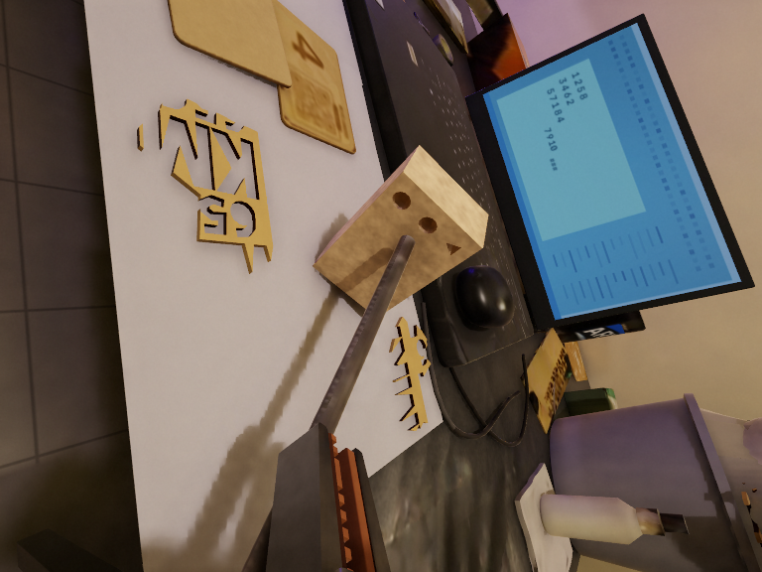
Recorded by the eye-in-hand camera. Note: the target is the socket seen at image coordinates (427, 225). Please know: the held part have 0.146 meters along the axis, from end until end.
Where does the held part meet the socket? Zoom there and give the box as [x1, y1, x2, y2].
[380, 190, 480, 290]
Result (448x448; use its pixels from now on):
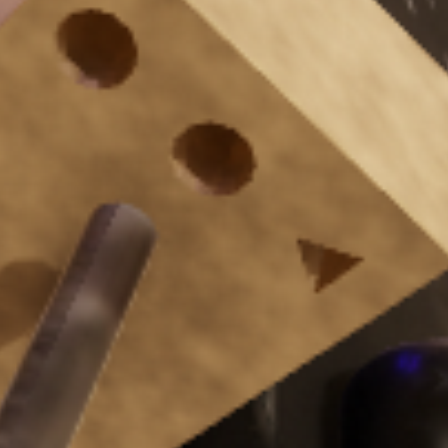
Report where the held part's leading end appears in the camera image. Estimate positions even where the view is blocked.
[122, 230]
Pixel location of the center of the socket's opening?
[212, 160]
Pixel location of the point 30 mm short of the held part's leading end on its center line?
[31, 433]
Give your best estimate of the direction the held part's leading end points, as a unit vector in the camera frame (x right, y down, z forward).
[0.34, -0.73, 0.60]
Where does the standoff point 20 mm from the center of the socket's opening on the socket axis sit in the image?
[170, 268]
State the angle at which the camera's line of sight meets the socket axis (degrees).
33.2 degrees
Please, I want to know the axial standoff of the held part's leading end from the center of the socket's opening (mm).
4.2 mm
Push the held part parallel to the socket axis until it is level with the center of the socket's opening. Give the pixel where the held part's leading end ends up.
[132, 209]
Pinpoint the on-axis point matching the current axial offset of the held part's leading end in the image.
[204, 181]
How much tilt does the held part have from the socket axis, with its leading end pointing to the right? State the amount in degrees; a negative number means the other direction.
+0.7
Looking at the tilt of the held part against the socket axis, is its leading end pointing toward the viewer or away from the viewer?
Toward
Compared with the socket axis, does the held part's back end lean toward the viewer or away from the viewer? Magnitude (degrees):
Away, 8.1 degrees
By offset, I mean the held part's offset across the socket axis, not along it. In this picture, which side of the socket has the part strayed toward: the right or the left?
It has strayed toward the left.
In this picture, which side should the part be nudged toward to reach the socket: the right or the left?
It should be nudged toward the right.
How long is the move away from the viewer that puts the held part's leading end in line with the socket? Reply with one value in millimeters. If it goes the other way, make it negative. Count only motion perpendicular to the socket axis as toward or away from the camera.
-9.8
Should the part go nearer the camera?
Yes
